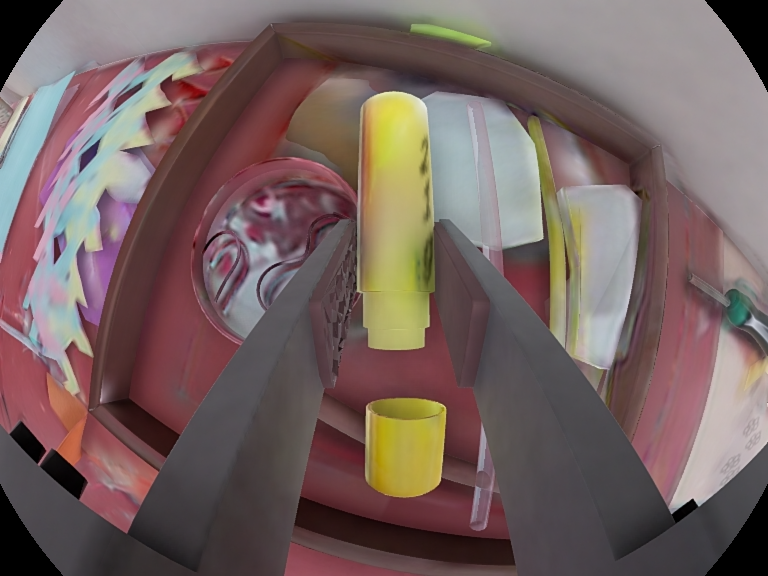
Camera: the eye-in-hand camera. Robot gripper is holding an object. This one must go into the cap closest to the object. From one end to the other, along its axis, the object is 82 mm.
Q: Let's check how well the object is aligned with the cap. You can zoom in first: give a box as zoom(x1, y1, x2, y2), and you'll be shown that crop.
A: zoom(210, 110, 610, 510)
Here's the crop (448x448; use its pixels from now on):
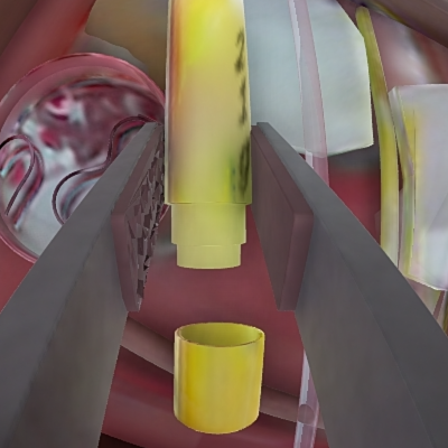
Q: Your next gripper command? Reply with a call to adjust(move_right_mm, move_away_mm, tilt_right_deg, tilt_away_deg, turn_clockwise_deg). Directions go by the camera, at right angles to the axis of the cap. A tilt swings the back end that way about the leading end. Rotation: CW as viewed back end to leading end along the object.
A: adjust(3.6, -3.0, 1, 3, 0)
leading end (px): (208, 264)
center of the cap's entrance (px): (219, 333)
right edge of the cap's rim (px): (259, 333)
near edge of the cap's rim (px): (220, 346)
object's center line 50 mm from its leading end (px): (207, 87)
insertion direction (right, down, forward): [-0.02, 0.99, -0.10]
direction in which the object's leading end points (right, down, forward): [0.00, 1.00, -0.06]
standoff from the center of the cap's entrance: 19 mm
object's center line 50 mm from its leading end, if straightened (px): (211, 90)
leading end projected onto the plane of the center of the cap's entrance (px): (206, 330)
